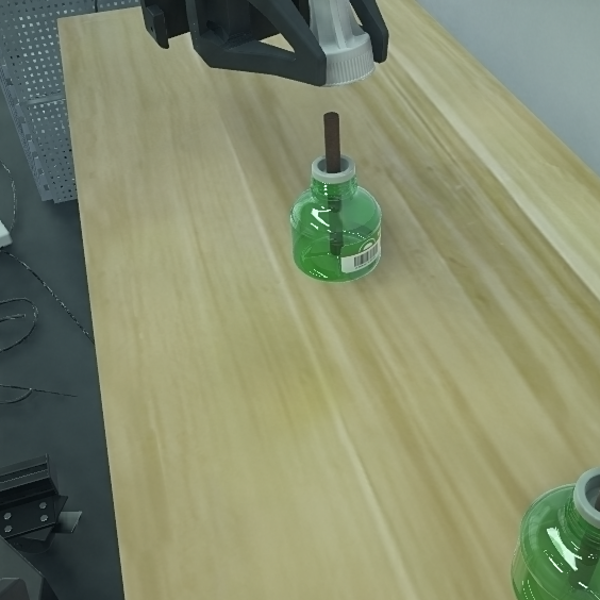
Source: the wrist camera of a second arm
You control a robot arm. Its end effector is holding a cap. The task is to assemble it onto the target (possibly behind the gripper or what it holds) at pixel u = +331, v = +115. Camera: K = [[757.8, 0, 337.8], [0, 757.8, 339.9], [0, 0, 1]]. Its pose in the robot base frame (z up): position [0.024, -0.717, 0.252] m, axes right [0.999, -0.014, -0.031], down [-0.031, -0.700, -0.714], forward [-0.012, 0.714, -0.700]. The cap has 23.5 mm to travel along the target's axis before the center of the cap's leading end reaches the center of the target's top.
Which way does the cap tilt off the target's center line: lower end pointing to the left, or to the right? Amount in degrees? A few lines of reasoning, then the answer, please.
Lower end at [341, 74]
20 mm back along its center line: [333, 26]
If it were straight, that would be at [340, 27]
The difference has a component of 7.0 px to the left
At about 2.43 px/mm, that's 7.0 / 2.43 = 2.9 mm
Its top leans asin(2.9 / 20) = 8° that way, so its lower end points to the right
Answer: right, 8 degrees

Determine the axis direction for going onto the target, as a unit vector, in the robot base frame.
[0.00, 0.00, -1.00]

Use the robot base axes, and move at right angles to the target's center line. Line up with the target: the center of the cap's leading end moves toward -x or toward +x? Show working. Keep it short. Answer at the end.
Move to the right ≈ -5.1 mm, along [1.00, 0.00, 0.00]
Move away from the viewer ≈ 8.7 mm, along [0.00, 1.00, 0.00]
x: -5.1 × 1.0 + 8.7 × 0.0 = -5.1 mm
Answer: -x

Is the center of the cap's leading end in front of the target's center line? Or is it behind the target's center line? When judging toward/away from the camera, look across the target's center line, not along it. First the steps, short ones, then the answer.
Lower end at [341, 74], target at [331, 115]
Gap along the axis ≈ 23.5 mm
Pushed straight on, it lands at [342, 124]
Its miss has a component of 9.4 px toward the viewer
Scale that way ≈ 1.08 px/mm
Offset = 9.4 / 1.08 = 8.7 mm
Answer: in front

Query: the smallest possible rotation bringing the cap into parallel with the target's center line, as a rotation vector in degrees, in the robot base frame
[7, 8, 0]

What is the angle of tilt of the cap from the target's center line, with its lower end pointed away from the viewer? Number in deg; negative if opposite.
-7

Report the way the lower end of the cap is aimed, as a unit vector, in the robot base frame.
[0.14, -0.11, -0.98]
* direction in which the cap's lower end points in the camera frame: [0.18, 0.78, 0.60]
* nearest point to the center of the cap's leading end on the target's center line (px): [329, 65]
